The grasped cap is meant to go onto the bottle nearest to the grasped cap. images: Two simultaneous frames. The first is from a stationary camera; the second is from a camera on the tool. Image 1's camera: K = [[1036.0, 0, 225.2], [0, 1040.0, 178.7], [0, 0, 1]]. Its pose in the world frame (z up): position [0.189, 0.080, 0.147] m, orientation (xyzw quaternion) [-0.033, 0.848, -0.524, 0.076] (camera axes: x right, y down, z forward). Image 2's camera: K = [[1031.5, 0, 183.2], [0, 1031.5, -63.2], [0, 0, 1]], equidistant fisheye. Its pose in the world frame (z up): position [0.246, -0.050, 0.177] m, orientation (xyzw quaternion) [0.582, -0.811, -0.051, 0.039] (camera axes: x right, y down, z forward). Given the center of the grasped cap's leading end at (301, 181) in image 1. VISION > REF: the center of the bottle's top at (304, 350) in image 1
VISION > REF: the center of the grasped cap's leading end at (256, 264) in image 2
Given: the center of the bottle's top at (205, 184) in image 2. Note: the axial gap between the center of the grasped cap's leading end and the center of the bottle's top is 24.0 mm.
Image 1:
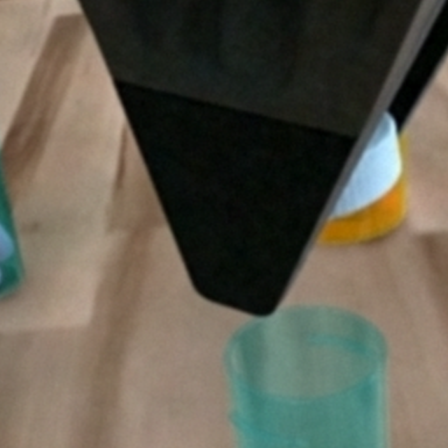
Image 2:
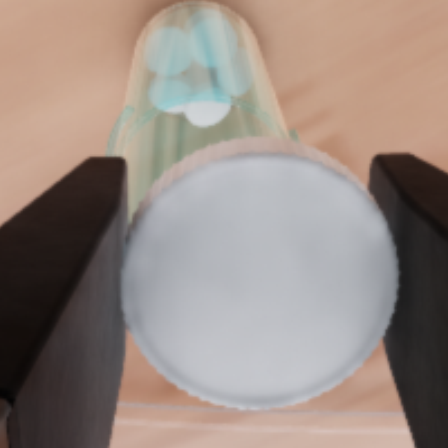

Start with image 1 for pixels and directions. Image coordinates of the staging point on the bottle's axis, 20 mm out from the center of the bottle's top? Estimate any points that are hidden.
(295, 224)
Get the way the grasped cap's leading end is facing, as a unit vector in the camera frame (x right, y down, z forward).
[0.20, 0.89, 0.40]
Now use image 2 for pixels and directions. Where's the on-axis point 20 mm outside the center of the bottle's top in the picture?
(209, 254)
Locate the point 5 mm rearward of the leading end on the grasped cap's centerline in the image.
(259, 281)
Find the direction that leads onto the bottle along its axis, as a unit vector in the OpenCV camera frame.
[0.00, -0.13, 0.99]
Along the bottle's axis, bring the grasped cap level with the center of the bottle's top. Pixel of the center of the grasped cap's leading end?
(242, 178)
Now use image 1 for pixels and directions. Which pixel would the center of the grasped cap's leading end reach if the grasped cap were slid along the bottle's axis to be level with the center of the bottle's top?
(312, 331)
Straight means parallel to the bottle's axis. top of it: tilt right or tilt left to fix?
right
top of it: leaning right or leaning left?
left
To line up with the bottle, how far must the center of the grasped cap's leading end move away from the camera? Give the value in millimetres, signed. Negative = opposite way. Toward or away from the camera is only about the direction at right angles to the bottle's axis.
-4
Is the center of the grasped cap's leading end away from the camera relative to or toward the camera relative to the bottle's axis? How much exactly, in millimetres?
4 mm away
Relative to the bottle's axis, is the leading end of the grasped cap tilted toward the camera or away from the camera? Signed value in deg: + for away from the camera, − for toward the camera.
-2
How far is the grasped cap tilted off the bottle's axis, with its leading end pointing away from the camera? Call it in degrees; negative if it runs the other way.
-2
